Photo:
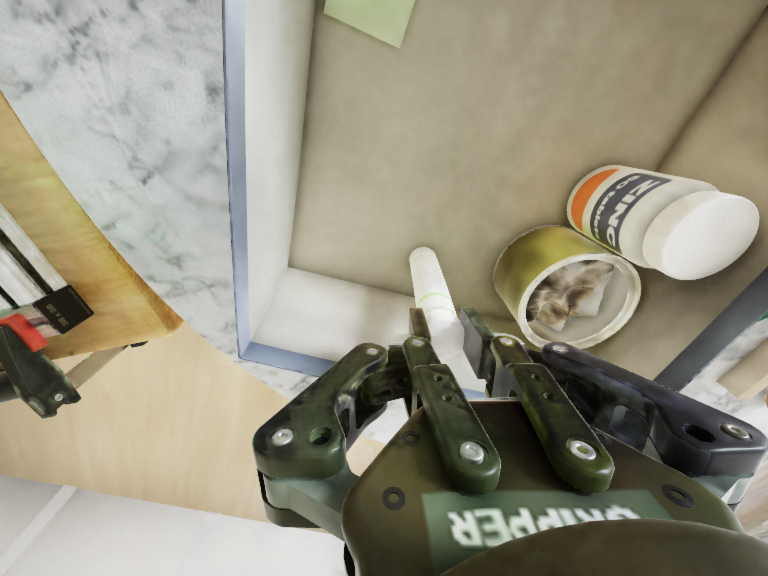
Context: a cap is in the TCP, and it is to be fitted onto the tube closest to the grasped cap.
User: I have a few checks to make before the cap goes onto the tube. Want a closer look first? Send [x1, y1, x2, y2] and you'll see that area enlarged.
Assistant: [390, 270, 490, 370]
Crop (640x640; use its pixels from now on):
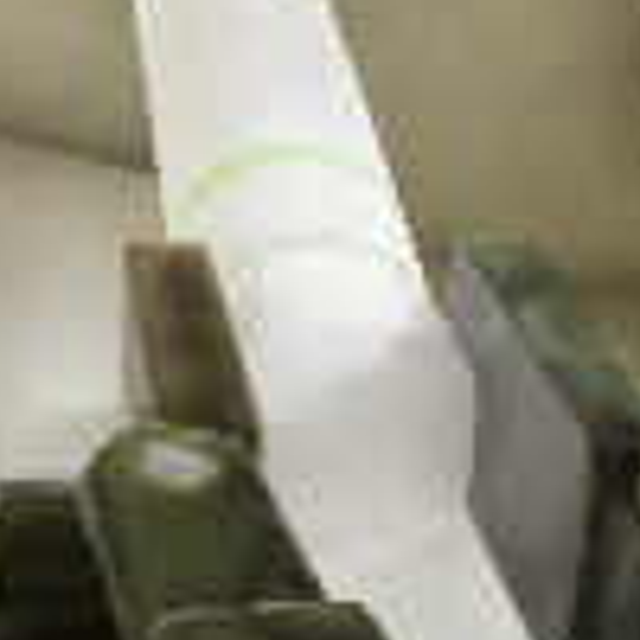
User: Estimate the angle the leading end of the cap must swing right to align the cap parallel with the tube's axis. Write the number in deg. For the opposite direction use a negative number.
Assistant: 3
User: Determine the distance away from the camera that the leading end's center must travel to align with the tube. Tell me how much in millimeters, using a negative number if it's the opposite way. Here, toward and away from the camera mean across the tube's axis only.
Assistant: 2.8
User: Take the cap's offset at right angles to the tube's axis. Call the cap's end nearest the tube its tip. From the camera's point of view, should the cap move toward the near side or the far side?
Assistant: Toward the far side.
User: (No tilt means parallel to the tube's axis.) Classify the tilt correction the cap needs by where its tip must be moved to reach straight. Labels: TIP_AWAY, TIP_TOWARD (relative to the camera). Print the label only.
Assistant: TIP_TOWARD
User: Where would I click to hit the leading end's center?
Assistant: (314, 374)
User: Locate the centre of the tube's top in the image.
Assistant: (306, 329)
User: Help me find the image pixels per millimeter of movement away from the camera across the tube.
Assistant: 8.6
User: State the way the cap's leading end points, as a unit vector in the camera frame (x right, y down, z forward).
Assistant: [0.01, -0.27, 0.96]
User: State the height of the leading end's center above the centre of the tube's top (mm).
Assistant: 10.6 mm
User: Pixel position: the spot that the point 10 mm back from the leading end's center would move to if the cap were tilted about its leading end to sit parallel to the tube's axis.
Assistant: (332, 445)
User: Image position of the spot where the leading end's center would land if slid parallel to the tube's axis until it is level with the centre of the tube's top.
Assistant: (297, 307)
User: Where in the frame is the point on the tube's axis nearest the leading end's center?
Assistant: (324, 398)
